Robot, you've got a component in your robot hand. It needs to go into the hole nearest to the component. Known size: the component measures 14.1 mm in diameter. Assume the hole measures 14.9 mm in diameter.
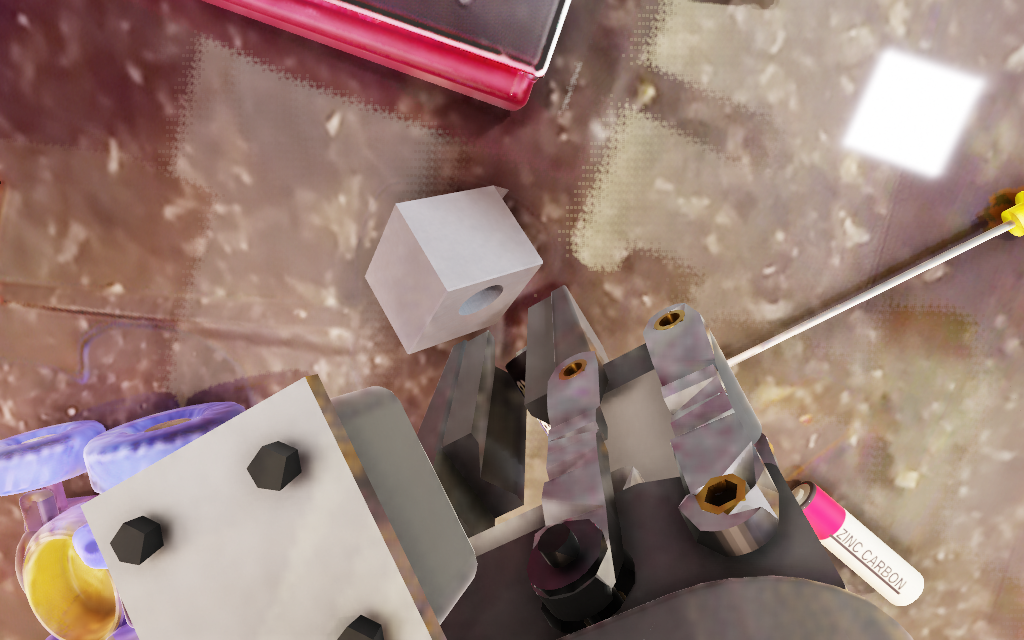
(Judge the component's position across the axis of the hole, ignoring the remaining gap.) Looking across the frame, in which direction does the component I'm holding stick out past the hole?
To the right.
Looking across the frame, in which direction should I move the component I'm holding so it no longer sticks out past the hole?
To the left.
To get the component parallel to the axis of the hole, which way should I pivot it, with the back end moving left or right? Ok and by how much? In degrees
1° left
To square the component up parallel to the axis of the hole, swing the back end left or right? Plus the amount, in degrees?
1° left
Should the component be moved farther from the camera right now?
No
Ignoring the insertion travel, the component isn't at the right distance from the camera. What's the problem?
It's too far from the camera.
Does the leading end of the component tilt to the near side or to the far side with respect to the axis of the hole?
near side
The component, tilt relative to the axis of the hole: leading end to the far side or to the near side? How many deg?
7° to the near side
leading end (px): (522,349)
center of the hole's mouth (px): (481,300)
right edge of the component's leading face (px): (542,336)
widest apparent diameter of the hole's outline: 51 px
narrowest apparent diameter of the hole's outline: 17 px
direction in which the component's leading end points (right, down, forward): [-0.53, -0.83, 0.15]
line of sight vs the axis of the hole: 71°
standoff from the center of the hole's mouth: 18.0 mm
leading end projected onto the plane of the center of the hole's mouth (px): (491,298)
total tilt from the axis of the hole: 8°
